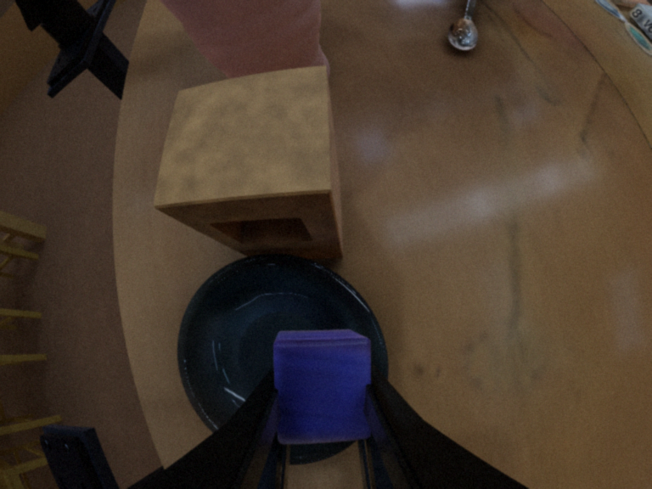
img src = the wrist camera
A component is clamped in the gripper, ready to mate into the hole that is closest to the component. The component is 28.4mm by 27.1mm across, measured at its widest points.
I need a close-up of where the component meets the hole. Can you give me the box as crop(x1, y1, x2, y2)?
crop(120, 110, 470, 460)
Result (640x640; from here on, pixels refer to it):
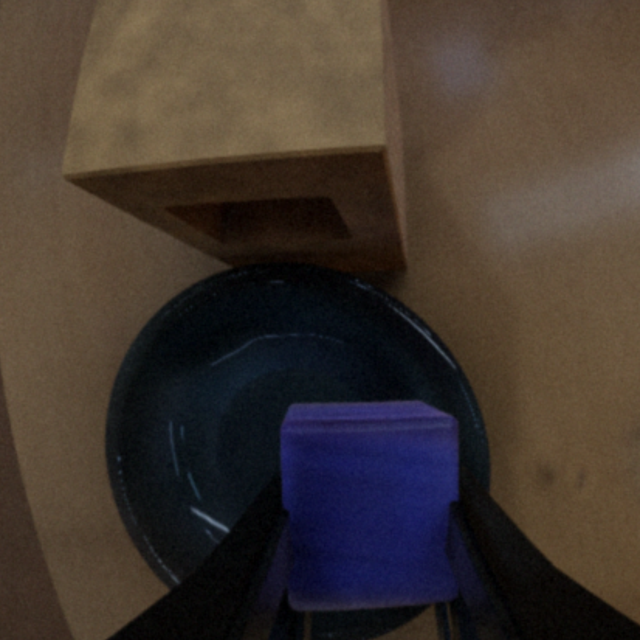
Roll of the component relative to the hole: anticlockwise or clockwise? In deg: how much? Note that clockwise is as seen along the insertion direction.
12° clockwise
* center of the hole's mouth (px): (266, 224)
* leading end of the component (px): (362, 409)
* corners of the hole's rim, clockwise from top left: (160, 207), (329, 195), (354, 238), (223, 244)
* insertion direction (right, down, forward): [-0.03, -0.98, 0.21]
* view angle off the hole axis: 76°
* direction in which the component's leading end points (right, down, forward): [-0.02, -0.98, 0.19]
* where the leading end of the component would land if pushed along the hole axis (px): (358, 222)
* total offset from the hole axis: 16.7 mm
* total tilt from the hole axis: 1°
